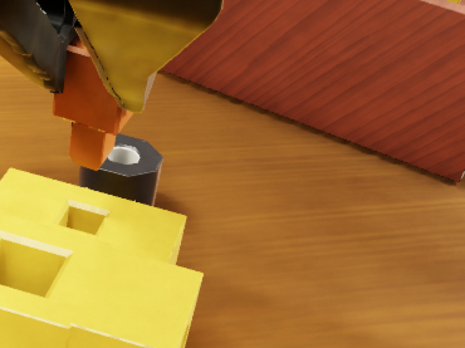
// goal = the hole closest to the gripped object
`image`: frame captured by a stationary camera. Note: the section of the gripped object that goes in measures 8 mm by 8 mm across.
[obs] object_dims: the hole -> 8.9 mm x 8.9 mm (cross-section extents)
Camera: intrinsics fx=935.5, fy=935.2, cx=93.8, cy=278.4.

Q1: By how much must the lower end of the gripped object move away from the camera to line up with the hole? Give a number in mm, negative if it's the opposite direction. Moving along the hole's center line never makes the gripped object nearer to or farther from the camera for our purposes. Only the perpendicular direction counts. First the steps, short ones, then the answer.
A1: Lower end at [89, 161], hole at [82, 217]
Gap along the axis ≈ 11.4 mm
Pushed straight in, it lands at [83, 203]
Its miss has a component of 13.7 px farther from the camera
Scale that way ≈ 2.46 px/mm
Offset = 13.7 / 2.46 = 5.6 mm
Final answer: -5.6

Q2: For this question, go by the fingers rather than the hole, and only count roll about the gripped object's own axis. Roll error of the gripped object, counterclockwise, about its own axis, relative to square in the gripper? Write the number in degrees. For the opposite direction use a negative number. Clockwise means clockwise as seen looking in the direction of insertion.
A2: -4

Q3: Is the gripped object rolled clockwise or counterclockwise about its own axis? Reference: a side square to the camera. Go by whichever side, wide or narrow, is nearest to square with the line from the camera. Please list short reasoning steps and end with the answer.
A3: Across its lower end, its midline runs from [75, 157] to [103, 166]
Square to the camera, that would run from [74, 159] to [104, 163]
So it's rolled about 18° clockwise
Final answer: clockwise
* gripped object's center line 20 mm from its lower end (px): [100, 82]
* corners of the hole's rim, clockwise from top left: [68, 200], [108, 211], [96, 234], [55, 222]
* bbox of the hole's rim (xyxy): [55, 200, 108, 234]
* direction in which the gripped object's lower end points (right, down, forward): [-0.11, 0.74, 0.66]
